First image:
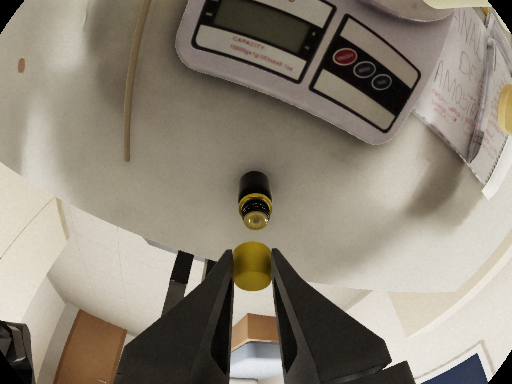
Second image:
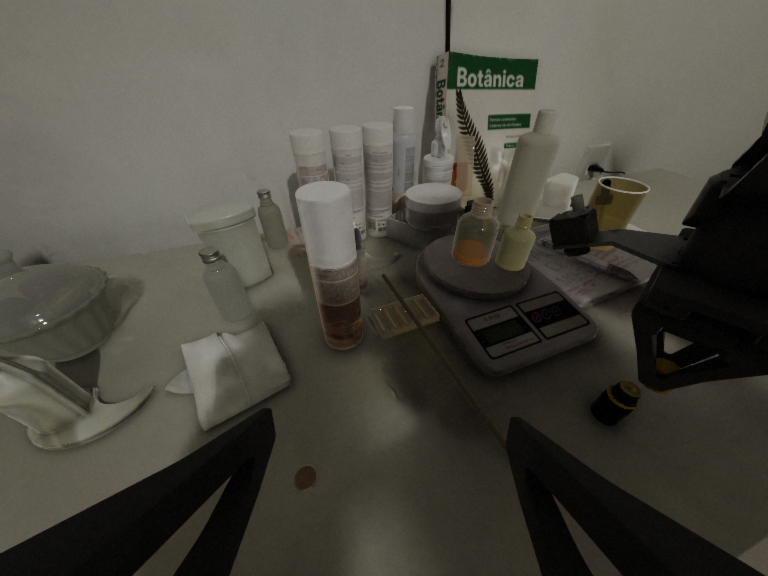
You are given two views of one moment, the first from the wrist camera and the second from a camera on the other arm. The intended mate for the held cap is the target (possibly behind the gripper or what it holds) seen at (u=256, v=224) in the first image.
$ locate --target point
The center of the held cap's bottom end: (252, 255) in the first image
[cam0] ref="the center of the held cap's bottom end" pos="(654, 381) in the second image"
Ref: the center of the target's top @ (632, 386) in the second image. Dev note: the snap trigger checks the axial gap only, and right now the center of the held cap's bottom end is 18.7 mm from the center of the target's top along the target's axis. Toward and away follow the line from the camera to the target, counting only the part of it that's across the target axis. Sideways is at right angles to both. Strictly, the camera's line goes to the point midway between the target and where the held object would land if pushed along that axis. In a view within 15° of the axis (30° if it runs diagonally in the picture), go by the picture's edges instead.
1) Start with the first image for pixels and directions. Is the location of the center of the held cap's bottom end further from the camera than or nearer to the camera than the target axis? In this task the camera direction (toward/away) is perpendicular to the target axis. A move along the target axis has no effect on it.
Further
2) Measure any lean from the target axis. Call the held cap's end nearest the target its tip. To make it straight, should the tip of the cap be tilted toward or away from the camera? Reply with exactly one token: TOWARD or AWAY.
TOWARD
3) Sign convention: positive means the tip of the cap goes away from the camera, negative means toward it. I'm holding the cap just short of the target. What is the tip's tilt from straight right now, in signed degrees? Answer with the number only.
3.0
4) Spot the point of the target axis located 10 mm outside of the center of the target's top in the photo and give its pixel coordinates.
(256, 236)
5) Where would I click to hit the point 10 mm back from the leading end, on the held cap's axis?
(252, 268)
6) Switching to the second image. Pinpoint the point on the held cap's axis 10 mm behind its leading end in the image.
(661, 374)
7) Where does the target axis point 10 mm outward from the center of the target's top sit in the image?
(639, 380)
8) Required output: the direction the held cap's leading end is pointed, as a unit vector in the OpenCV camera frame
[0.04, 0.78, 0.62]
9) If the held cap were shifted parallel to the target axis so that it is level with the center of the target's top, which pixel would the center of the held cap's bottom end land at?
(640, 393)
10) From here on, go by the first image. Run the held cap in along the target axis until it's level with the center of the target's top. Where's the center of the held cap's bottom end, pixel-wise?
(251, 232)
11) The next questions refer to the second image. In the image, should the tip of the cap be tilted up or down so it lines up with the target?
up
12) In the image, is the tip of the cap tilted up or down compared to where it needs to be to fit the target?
down
